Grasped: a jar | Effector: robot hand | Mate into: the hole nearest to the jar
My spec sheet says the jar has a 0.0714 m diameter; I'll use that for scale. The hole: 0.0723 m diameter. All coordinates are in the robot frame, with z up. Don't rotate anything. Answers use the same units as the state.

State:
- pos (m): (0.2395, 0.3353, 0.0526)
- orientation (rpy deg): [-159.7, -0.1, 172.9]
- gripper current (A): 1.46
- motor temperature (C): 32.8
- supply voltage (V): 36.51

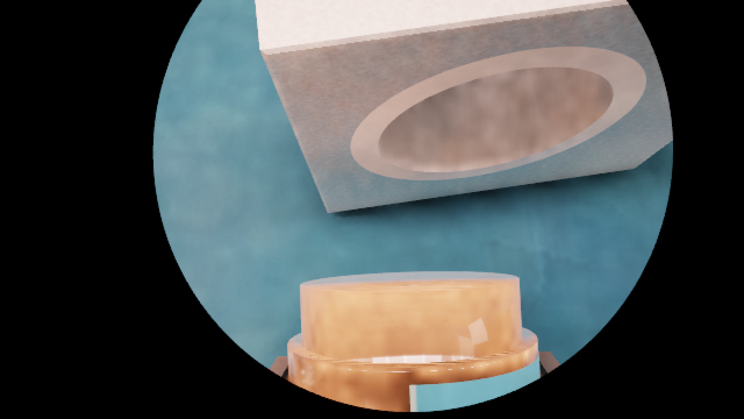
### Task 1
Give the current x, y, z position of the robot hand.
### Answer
(0.2395, 0.3353, 0.0526)
